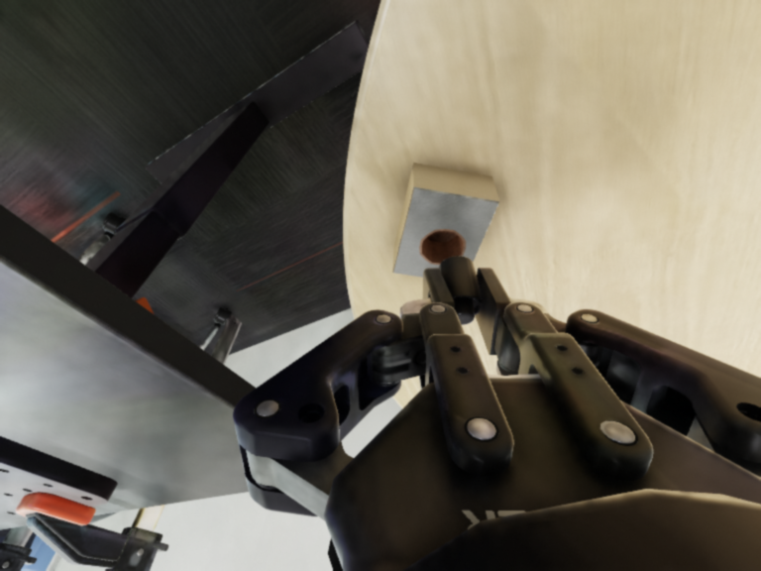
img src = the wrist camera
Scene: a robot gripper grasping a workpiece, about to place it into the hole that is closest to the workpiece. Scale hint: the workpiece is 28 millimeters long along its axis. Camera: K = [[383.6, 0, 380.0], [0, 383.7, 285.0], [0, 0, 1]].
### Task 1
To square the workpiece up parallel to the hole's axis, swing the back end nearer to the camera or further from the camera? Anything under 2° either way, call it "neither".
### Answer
nearer
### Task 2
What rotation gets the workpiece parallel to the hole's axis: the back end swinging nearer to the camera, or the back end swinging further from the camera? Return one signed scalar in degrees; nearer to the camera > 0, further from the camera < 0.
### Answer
9
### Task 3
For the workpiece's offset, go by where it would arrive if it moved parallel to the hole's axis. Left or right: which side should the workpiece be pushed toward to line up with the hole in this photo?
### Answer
left
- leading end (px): (456, 266)
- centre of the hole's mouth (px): (442, 247)
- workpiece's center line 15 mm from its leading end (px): (459, 293)
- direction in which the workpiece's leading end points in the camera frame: [0.02, -0.80, 0.60]
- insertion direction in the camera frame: [0.06, -0.70, 0.71]
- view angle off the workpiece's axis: 51°
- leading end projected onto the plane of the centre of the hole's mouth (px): (453, 245)
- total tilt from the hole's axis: 9°
